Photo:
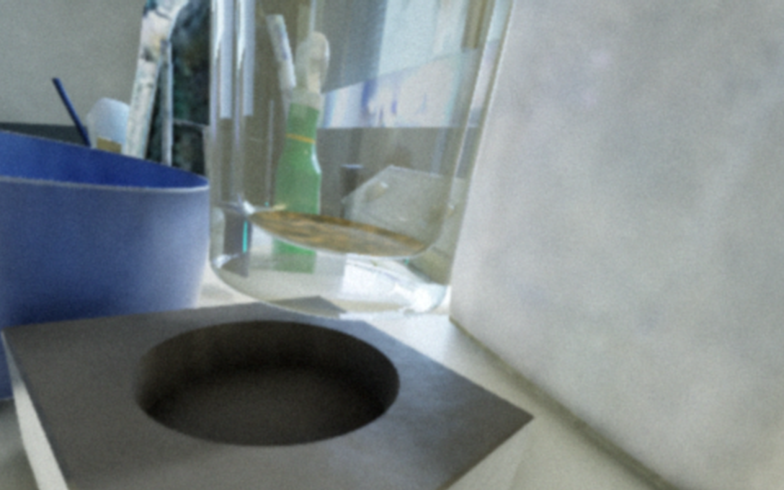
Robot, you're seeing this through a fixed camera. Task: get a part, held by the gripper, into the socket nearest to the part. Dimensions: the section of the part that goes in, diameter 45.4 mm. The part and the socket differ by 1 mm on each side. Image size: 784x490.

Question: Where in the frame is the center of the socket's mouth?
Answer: [282, 367]

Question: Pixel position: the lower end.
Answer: [337, 281]

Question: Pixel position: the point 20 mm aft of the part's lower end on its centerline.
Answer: [349, 180]

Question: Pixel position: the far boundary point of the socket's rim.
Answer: [292, 321]

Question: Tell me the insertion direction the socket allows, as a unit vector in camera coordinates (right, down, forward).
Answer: [-0.22, 0.91, 0.34]

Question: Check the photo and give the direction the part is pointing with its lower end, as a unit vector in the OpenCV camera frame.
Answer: [-0.22, 0.91, 0.35]

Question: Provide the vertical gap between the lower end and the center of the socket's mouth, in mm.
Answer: 17.1

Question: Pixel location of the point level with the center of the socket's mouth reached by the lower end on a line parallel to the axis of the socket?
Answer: [327, 354]

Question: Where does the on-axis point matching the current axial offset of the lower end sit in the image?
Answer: [289, 285]

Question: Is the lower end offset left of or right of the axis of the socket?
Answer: right

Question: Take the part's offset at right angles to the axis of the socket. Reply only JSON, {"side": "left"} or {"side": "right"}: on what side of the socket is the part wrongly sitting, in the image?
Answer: {"side": "right"}

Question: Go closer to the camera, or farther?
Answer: Closer.

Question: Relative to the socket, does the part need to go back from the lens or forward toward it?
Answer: Forward toward the lens, 7.0 mm.

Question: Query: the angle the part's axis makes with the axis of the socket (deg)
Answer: 0
